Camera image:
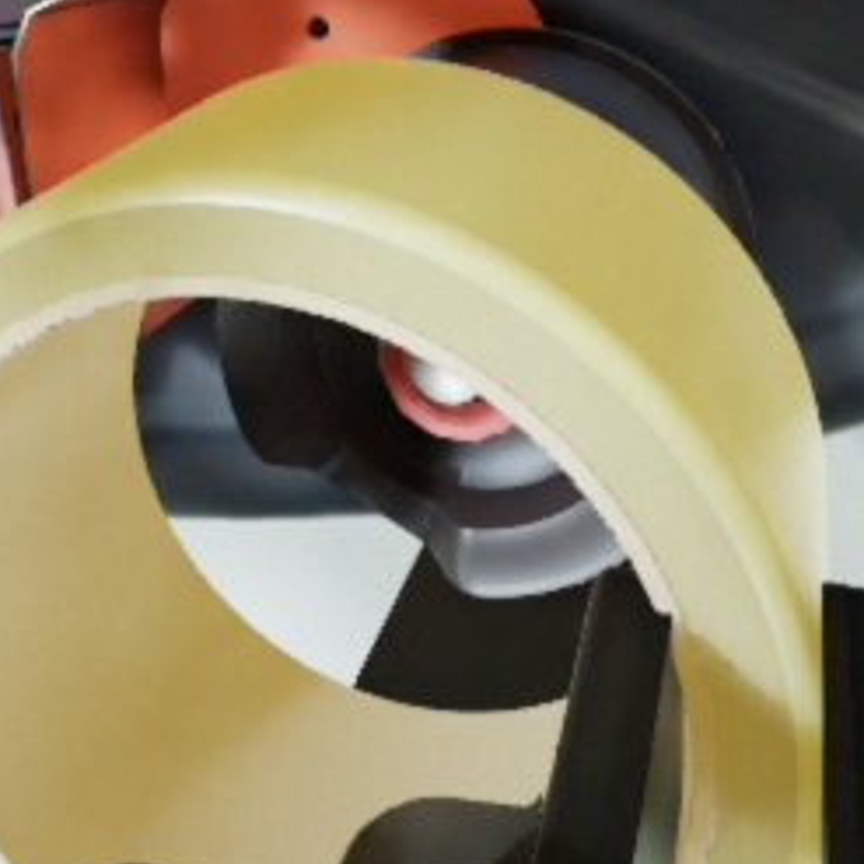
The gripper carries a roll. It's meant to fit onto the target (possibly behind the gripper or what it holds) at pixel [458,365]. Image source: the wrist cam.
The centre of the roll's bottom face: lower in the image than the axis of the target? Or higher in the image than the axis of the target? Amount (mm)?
lower, 3 mm
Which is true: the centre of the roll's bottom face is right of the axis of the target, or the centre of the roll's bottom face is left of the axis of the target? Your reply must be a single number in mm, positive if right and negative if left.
-2
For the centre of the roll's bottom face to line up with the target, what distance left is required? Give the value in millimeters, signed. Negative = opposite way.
-2
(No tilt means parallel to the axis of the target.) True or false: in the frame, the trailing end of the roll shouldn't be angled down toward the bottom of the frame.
True
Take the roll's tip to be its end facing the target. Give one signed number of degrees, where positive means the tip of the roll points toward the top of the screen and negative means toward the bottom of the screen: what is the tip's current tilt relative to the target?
5
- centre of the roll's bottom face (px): (409, 437)
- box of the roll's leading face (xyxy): [64, 54, 823, 785]
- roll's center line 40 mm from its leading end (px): (293, 636)
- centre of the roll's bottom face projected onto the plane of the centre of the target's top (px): (443, 383)
